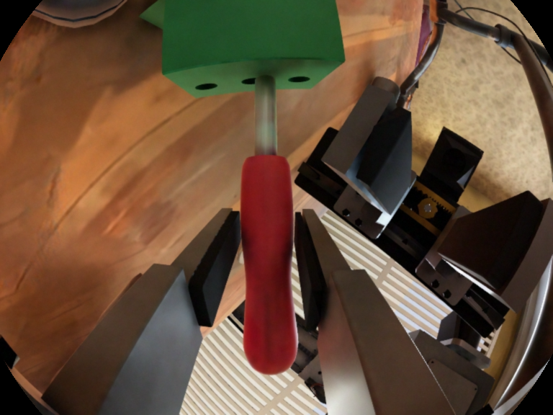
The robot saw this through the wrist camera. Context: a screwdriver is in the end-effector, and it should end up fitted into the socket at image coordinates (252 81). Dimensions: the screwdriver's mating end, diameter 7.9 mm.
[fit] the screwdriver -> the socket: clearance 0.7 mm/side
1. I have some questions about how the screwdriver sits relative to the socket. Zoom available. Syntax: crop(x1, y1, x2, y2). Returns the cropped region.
crop(210, 30, 340, 160)
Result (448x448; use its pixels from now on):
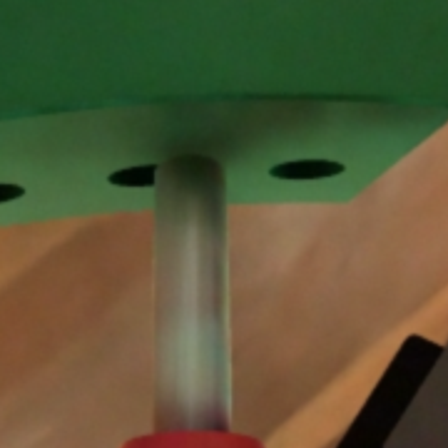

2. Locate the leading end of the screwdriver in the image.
(190,171)

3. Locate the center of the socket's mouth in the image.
(147,176)

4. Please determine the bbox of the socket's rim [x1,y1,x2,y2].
[107, 164, 186, 186]

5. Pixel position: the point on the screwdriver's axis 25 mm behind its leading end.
(191,385)

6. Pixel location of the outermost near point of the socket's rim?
(145,165)

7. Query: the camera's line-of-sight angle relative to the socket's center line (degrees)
74.1°

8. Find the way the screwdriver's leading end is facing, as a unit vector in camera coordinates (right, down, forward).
[-0.02, -1.00, -0.03]

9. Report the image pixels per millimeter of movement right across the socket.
8.6

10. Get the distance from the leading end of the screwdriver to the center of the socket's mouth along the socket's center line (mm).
1.9 mm

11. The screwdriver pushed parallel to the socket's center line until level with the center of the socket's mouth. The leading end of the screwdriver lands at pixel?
(189,155)

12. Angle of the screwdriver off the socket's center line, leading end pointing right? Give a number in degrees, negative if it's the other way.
3.9

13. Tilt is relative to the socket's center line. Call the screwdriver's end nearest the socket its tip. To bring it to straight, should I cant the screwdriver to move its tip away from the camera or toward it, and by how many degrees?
Tip toward the camera, 16.3°

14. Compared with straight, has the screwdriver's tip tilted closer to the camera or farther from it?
Farther from the camera.

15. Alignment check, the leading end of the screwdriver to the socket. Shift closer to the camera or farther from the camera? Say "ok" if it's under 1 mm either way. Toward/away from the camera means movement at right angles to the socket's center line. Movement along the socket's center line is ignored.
Farther
